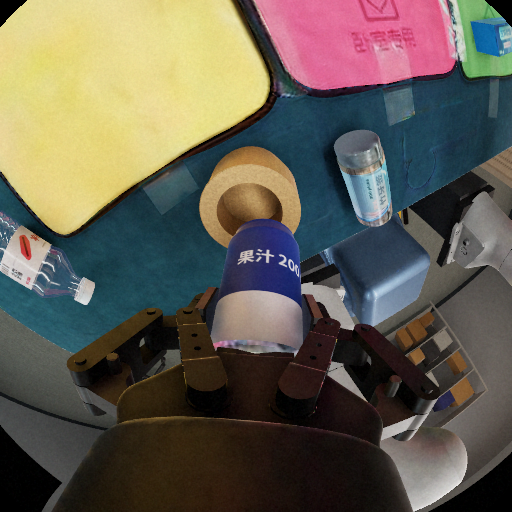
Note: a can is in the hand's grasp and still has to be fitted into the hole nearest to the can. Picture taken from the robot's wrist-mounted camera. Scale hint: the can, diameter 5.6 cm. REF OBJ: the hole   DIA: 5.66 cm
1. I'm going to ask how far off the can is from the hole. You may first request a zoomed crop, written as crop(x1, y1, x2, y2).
crop(120, 110, 390, 380)
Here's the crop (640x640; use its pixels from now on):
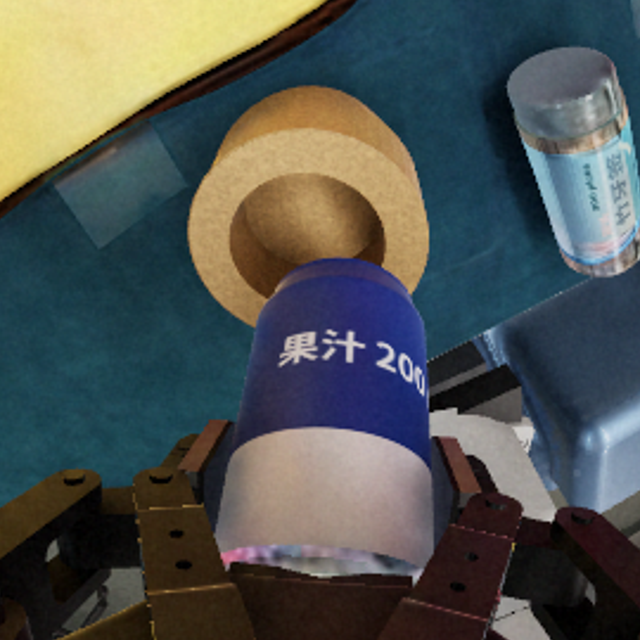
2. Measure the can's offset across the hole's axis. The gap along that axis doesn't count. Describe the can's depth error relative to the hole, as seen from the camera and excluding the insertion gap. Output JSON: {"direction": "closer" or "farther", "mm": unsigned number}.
{"direction": "farther", "mm": 14.1}
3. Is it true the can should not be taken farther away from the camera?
Yes
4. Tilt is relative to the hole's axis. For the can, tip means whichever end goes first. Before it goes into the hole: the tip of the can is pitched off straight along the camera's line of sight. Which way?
Toward the lens
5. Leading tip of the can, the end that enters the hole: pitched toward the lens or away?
Toward the lens
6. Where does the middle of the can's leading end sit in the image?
(342, 312)
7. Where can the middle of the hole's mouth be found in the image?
(306, 246)
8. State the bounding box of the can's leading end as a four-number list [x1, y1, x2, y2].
[272, 257, 413, 357]
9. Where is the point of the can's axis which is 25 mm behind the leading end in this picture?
(337, 368)
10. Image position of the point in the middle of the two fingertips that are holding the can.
(330, 464)
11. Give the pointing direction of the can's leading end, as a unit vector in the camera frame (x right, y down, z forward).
[0.08, -0.75, 0.66]
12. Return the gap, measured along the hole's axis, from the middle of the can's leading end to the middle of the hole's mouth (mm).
18.3
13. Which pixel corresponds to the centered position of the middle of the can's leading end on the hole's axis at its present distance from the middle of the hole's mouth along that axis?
(301, 272)
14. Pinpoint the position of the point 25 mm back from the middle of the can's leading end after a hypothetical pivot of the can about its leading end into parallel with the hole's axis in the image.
(339, 358)
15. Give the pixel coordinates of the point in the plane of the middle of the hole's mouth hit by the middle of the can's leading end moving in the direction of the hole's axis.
(343, 283)
